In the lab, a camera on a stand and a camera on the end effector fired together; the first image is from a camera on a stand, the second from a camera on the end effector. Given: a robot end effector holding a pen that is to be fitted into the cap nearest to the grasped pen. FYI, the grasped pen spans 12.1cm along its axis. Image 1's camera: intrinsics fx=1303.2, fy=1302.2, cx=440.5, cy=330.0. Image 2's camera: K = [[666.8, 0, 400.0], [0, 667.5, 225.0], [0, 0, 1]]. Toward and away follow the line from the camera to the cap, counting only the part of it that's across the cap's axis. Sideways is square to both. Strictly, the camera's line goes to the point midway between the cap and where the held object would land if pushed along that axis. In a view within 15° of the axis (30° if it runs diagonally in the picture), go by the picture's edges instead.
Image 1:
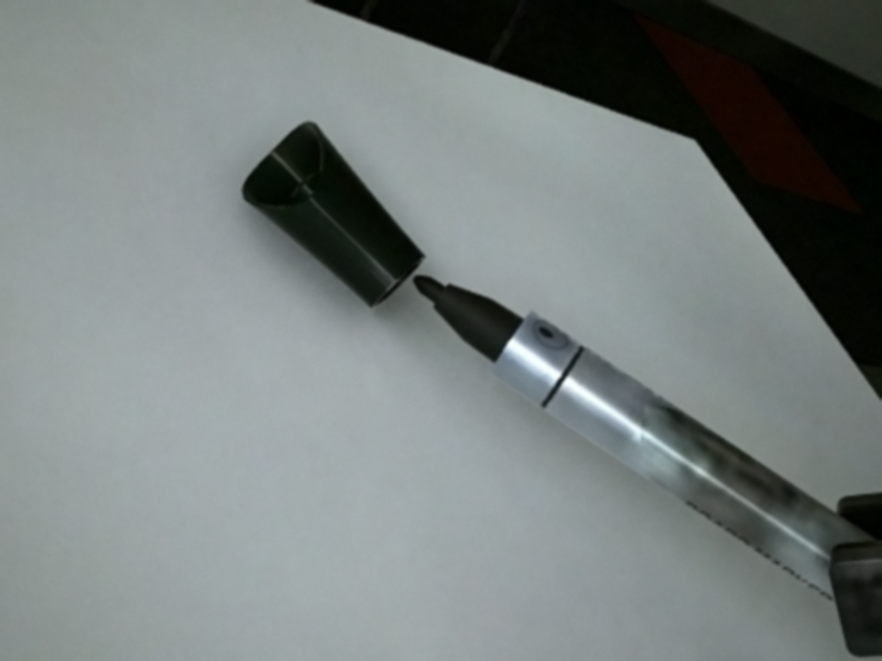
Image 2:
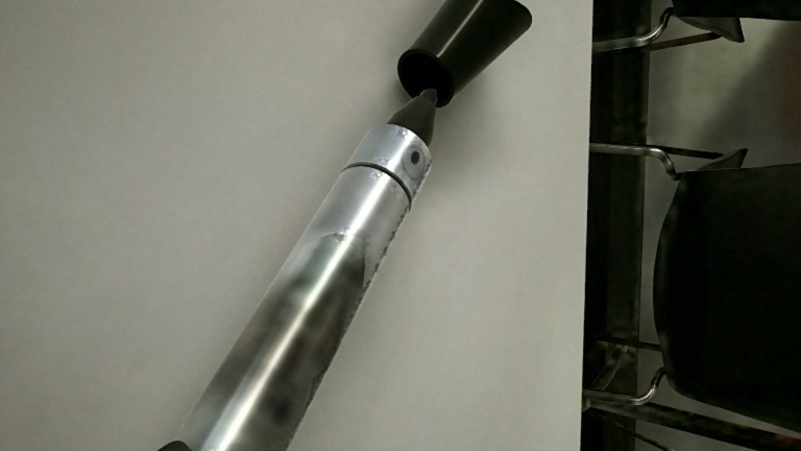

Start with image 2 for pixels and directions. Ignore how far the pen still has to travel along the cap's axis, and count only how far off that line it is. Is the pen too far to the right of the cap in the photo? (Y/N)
Y

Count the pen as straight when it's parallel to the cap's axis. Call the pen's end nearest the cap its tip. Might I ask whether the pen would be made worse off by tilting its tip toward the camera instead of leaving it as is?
No

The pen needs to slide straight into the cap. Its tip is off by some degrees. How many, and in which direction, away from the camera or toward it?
8.2 degrees, away from the camera.

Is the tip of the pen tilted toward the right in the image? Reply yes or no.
no

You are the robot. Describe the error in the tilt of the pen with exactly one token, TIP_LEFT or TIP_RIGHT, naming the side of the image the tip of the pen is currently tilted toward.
TIP_LEFT

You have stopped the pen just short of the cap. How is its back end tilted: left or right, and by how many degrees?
Right, 9.3°
